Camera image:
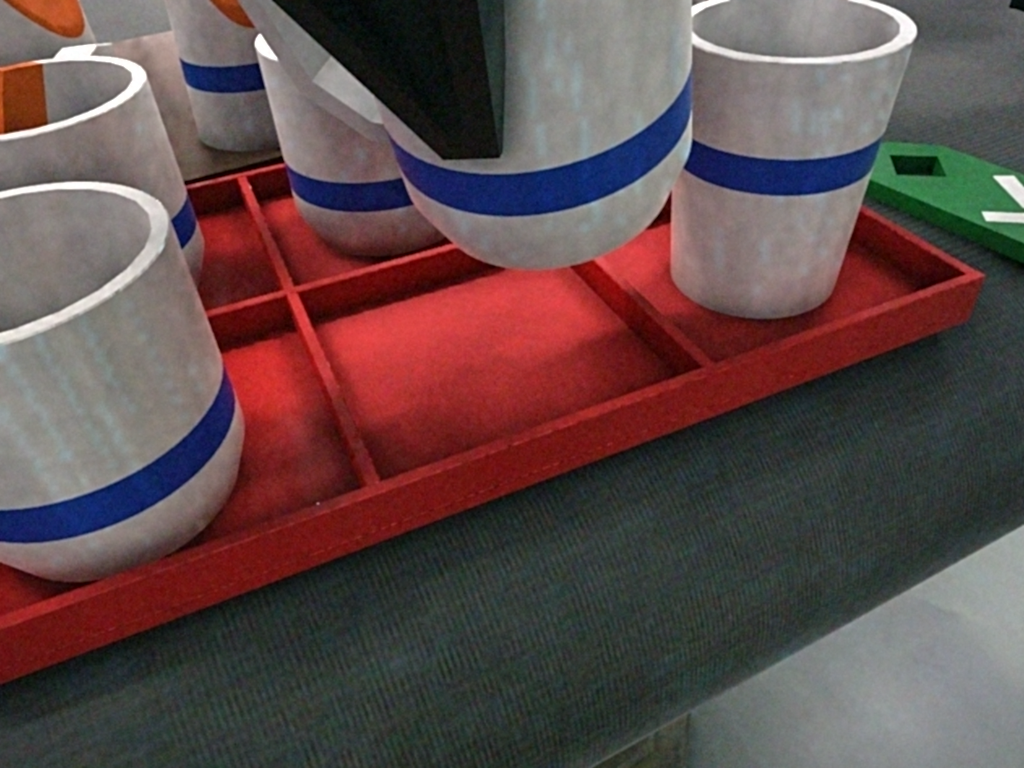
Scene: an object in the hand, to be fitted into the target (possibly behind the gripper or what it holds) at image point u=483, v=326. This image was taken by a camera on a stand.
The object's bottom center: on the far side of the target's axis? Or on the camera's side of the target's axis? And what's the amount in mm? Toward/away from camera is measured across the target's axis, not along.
Camera's side, 6.5 mm

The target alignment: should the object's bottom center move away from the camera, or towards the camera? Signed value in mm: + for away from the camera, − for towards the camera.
6.5

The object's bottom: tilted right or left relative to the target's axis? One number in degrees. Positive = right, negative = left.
7.5

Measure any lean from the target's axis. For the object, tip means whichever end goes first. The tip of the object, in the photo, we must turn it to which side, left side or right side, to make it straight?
left

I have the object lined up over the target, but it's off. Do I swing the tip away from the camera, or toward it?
Toward the camera.
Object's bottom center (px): [551, 184]
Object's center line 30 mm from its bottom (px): [527, 49]
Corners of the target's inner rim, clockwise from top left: [296, 291], [553, 220], [705, 367], [380, 482]
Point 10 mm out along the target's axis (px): [480, 291]
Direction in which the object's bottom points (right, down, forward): [0.18, 0.59, 0.79]
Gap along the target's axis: 39.3 mm
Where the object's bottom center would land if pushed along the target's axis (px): [555, 338]
